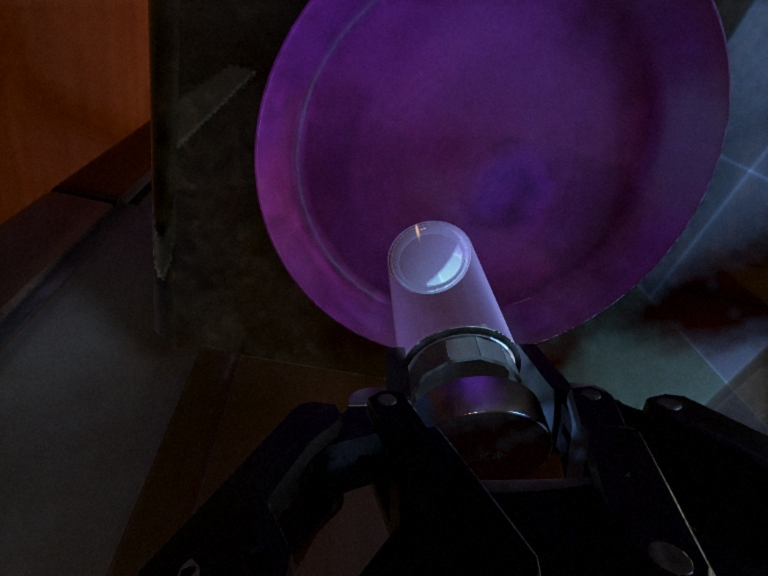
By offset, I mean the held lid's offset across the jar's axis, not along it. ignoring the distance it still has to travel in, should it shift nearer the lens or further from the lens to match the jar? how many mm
nearer the lens, 2.3 mm
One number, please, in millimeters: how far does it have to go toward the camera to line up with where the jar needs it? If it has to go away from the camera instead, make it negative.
+2.3 mm
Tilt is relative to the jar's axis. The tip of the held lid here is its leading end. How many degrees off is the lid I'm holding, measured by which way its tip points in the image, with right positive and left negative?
2°
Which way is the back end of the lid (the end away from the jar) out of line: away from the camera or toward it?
Away from the camera
